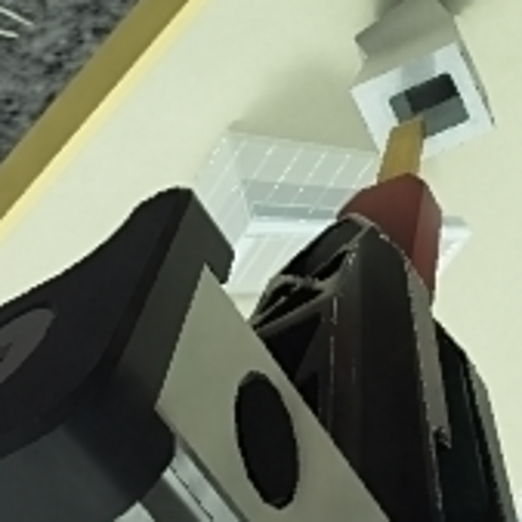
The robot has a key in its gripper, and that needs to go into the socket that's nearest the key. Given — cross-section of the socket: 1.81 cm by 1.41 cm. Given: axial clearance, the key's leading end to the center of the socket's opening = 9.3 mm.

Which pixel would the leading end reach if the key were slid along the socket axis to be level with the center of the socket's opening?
[411, 112]
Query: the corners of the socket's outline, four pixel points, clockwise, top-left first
[386, 98], [449, 70], [471, 119], [408, 146]
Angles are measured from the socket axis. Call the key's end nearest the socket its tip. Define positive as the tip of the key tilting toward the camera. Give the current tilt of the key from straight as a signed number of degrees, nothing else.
15
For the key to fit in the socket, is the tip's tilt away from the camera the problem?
No
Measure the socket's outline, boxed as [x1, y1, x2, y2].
[386, 70, 471, 146]
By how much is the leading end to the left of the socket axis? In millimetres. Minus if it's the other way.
+4.5
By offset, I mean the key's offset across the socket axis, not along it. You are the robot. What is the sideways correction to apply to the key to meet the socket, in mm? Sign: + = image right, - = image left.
+4.5 mm
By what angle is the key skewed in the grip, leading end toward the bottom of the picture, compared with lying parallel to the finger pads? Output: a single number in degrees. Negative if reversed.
0
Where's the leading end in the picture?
[409, 123]
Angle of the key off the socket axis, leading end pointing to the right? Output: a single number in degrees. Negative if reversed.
+2
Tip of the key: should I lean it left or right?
Left.
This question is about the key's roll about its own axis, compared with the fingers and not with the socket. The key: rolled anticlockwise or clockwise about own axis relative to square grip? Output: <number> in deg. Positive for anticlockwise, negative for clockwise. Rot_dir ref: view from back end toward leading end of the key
-1
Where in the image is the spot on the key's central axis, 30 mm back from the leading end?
[392, 201]
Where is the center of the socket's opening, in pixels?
[428, 108]
